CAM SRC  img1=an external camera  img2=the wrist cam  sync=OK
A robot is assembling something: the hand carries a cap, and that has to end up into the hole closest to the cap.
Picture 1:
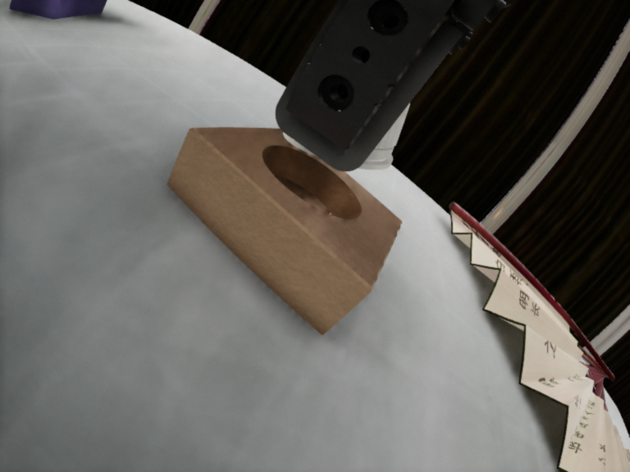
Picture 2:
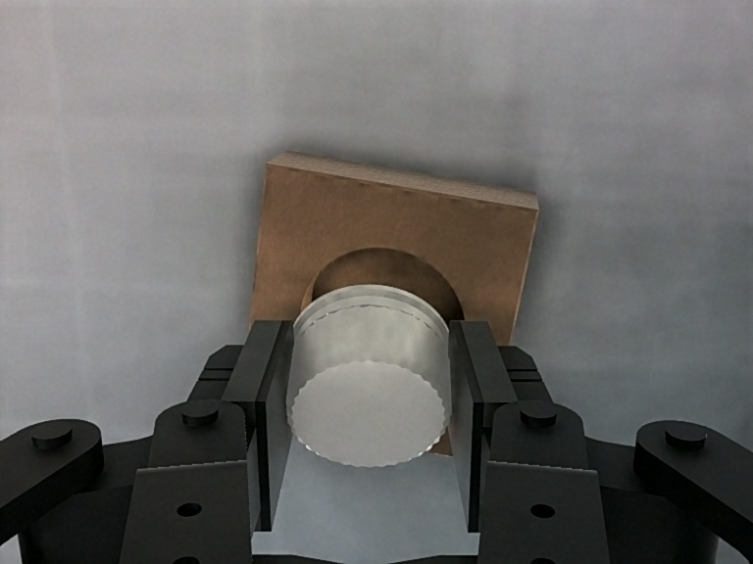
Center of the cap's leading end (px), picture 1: (338, 144)
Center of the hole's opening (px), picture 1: (314, 178)
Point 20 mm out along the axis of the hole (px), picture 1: (355, 122)
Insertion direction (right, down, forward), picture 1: [-0.55, 0.69, 0.47]
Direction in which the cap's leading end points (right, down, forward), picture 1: [-0.25, 0.79, 0.57]
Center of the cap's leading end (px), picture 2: (371, 350)
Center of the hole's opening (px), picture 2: (381, 327)
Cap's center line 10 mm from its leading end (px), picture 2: (370, 385)
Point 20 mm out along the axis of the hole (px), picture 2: (367, 365)
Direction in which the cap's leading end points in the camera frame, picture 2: [0.01, -0.57, 0.82]
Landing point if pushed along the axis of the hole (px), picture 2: (379, 328)
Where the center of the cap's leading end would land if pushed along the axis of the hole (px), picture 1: (314, 177)
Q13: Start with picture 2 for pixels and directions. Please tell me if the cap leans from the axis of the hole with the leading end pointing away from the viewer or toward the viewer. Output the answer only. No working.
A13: Toward
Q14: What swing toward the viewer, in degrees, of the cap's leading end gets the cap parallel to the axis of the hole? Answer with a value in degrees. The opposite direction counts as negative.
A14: -14
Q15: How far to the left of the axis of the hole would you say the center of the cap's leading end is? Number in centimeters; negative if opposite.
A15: 0.04
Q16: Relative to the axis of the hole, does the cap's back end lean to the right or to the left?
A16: Right
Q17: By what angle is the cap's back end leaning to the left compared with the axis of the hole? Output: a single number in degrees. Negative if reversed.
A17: -13
